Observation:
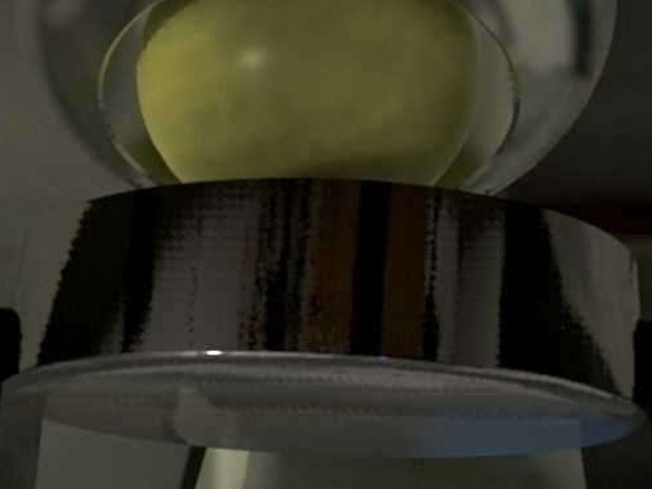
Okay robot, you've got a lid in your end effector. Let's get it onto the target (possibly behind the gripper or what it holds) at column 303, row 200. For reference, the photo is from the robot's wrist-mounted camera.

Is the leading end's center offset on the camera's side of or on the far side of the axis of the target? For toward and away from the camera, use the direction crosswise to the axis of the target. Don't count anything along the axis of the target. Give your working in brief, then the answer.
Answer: Leading end at (319, 280), target at (303, 200)
Gap along the axis ≈ 12.6 mm
Pushed straight on, it lands at (322, 182)
Its miss has a component of 18.1 px towards the camera
Scale that way ≈ 4.99 px/mm
Offset = 18.1 / 4.99 = 3.6 mm
Final answer: camera's side
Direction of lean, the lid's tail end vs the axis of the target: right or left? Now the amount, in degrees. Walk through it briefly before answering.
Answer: Leading end at (319, 280)
10 mm back along its center line: (317, 374)
If it were straight, that would be at (317, 366)
The difference has a component of 0.4 px left
At about 9.86 px/mm, that's 0.4 / 9.86 = 0.0 mm
Its tail end leans asin(0.0 / 10) = 0° that way
Final answer: 0°
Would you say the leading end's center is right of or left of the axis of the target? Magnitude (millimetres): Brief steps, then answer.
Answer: Leading end at (319, 280), target at (303, 200)
Gap along the axis ≈ 12.6 mm
Pushed straight on, it lands at (322, 182)
Its miss has a component of 18.5 px right
Scale that way ≈ 8.83 px/mm
Offset = 18.5 / 8.83 = 2.1 mm
Final answer: right, 2.1 mm
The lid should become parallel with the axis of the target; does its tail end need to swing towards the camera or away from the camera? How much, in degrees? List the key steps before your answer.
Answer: If it were straight, the lid would be seen about 60° from end-on
It's seen about 75° from end-on
Its tail end leans 75 - 60 = 15° away from the camera, so its leading end points towards the camera
Final answer: towards, 15°
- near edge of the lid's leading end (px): (325, 178)
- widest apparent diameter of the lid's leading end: 619 px
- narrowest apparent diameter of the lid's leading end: 162 px
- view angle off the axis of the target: 56°
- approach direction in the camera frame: [0.06, -0.83, 0.56]
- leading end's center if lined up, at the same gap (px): (299, 296)
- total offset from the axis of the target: 4.2 mm
